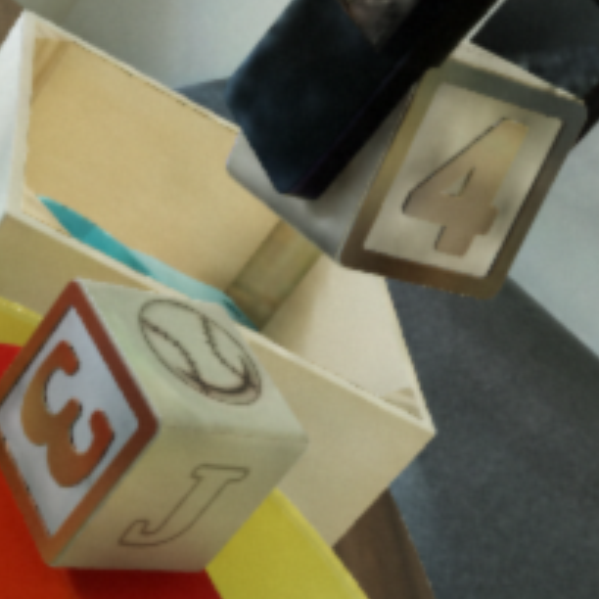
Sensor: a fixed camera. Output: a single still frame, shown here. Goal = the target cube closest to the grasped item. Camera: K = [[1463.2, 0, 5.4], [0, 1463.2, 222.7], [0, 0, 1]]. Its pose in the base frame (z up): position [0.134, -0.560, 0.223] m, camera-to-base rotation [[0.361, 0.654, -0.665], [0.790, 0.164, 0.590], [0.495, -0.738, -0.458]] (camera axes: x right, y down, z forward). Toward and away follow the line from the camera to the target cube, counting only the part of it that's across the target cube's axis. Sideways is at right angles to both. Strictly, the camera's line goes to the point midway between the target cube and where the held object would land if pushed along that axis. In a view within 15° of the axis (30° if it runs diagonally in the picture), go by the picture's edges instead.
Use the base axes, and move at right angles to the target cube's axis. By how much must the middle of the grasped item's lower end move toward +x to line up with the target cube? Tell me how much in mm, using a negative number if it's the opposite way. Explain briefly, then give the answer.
Move to the right ≈ -6.7 mm, along [0.80, 0.61, 0.00]
Move away from the viewer ≈ -12.1 mm, along [-0.61, 0.80, 0.00]
x: -6.7 × 0.8 + -12.1 × -0.61 = 2.0 mm
Final answer: 2.0
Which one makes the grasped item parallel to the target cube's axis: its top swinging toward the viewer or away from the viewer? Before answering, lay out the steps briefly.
If it were straight, the grasped item would be seen about 70° from end-on
It's seen about 77° from end-on
Its top leans 77 - 70 = 7° away from the viewer, so its lower end points toward the viewer
Final answer: toward
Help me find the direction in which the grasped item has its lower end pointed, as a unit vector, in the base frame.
[0.25, 0.04, -0.97]
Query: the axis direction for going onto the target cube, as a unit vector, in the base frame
[0.00, 0.00, -1.00]
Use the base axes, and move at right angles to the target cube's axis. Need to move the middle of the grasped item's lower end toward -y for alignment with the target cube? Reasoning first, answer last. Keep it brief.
Move to the right ≈ -6.7 mm, along [0.80, 0.61, 0.00]
Move away from the viewer ≈ -12.1 mm, along [-0.61, 0.80, 0.00]
y: -6.7 × 0.61 + -12.1 × 0.8 = -13.8 mm
Final answer: yes
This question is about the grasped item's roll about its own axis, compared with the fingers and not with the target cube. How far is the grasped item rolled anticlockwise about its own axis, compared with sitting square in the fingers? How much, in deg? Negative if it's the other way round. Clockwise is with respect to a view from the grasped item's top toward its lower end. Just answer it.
-5
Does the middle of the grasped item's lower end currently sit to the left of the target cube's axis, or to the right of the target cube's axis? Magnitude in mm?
right, 6.7 mm
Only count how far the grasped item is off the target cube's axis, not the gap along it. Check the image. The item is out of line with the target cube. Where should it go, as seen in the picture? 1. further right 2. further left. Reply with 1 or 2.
2
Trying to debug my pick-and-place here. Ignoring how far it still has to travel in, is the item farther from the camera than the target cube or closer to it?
Farther
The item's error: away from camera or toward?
Away from the camera.
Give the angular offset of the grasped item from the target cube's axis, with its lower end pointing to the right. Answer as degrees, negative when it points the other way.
13
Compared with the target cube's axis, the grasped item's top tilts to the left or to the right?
left
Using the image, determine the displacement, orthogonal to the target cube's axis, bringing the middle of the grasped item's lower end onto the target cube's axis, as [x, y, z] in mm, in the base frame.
[2.0, -13.7, 0.0]
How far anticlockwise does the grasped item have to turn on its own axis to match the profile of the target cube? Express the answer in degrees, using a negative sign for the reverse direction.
7
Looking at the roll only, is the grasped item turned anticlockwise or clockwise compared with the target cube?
clockwise
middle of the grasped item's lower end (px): (352, 237)
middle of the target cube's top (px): (194, 357)
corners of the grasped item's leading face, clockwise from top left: (219, 173), (367, 211), (493, 304), (334, 268)
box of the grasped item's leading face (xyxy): [219, 173, 493, 304]
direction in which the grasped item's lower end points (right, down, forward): [-0.36, 0.88, 0.30]
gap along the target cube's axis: 24.6 mm
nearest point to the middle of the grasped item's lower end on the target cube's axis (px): (294, 231)
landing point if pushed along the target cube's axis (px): (253, 357)
